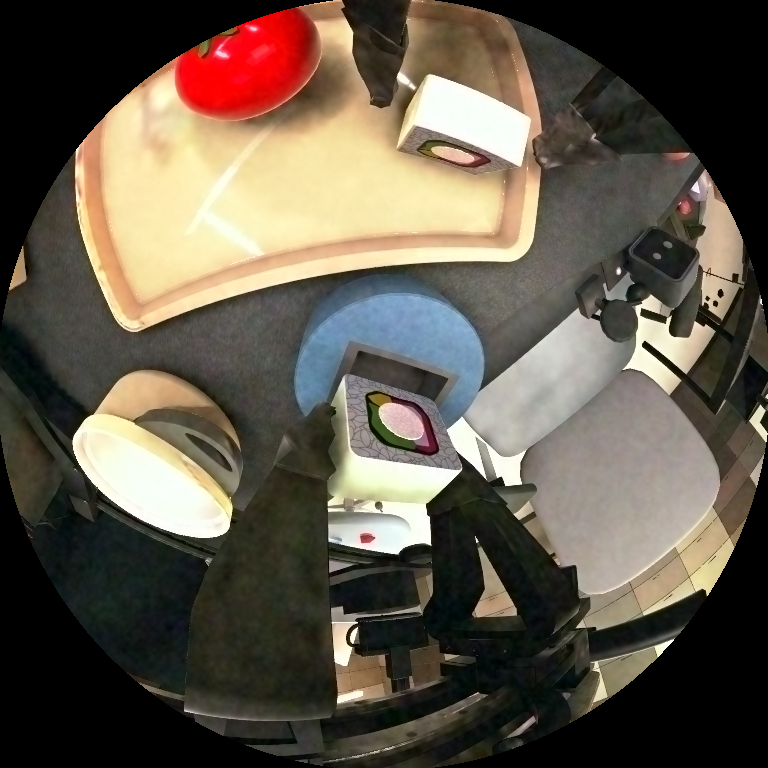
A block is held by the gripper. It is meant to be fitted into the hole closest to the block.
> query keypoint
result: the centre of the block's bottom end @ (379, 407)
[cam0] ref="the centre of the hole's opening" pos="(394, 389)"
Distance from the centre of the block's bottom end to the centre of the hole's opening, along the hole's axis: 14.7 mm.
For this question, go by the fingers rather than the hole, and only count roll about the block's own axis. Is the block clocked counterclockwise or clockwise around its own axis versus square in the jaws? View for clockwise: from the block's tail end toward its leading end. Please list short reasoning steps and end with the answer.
Across its leading end, its midline runs from (334, 395) to (419, 417)
Square in the fingers, that would run from (336, 392) to (417, 419)
So it's rolled about 5° counterclockwise
=> counterclockwise
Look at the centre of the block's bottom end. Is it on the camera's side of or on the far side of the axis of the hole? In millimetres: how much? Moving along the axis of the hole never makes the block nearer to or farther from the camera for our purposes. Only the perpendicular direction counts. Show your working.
Leading end at (379, 407), hole at (394, 389)
Gap along the axis ≈ 14.7 mm
Pushed straight in, it lands at (374, 384)
Its miss has a component of 9.9 px towards the camera
Scale that way ≈ 1.83 px/mm
Offset = 9.9 / 1.83 = 5.4 mm
=> camera's side, 5.4 mm
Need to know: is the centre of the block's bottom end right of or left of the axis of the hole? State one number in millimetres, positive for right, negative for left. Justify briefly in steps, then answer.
Leading end at (379, 407), hole at (394, 389)
Gap along the axis ≈ 14.7 mm
Pushed straight in, it lands at (374, 384)
Its miss has a component of 17.6 px left
Scale that way ≈ 2.33 px/mm
Offset = 17.6 / 2.33 = 7.6 mm
=> -7.6
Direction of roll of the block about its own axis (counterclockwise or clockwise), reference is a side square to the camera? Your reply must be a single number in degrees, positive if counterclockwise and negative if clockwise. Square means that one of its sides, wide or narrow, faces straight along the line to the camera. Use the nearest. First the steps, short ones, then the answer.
Across its leading end, its midline runs from (334, 395) to (419, 417)
Square to the camera, that would run from (333, 416) to (425, 397)
So it's rolled about 34° clockwise
=> -34
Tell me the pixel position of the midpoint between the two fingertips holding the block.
(382, 429)
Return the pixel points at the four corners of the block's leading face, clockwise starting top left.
(344, 371), (432, 398), (406, 434), (325, 415)
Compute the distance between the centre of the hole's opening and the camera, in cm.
11.6 cm
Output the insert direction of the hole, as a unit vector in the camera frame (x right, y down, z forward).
[-0.15, -0.59, 0.79]
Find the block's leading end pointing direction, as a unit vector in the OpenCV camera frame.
[-0.15, -0.59, 0.79]
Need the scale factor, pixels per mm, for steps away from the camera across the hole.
1.8
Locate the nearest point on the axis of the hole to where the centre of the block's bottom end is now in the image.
(400, 412)
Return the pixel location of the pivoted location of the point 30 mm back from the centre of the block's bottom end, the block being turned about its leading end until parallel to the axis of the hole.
(392, 471)
